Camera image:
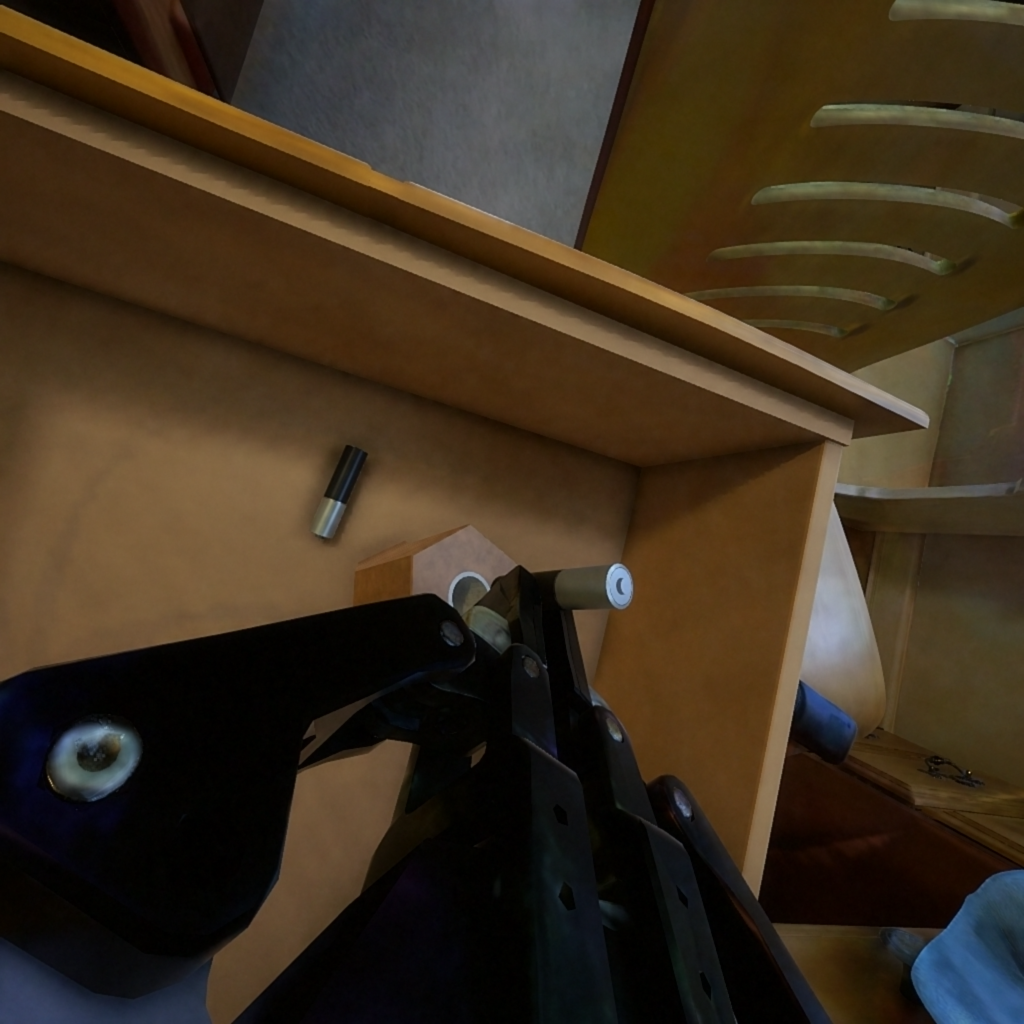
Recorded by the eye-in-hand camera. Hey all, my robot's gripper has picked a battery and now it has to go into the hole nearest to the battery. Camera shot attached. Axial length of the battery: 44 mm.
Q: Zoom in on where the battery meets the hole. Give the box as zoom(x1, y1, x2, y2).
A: zoom(370, 420, 630, 680)
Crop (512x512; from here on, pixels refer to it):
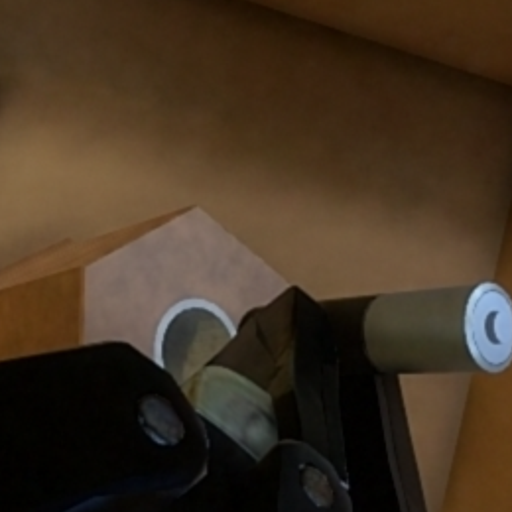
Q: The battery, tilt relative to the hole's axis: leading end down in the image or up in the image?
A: Up
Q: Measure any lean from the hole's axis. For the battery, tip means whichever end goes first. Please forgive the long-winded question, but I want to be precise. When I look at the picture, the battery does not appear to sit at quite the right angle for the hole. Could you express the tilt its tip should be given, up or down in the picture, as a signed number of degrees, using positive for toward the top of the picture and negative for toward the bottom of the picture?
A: -3°
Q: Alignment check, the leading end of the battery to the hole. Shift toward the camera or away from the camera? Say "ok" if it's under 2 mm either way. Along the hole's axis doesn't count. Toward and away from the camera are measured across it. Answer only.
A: Away
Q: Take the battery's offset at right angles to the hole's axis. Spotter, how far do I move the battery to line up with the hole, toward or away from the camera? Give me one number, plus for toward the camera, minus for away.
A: -6 mm
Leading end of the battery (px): (259, 341)
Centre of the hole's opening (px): (199, 353)
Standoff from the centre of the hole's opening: 24 mm
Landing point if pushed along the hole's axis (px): (170, 353)
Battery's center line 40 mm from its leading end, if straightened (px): (472, 311)
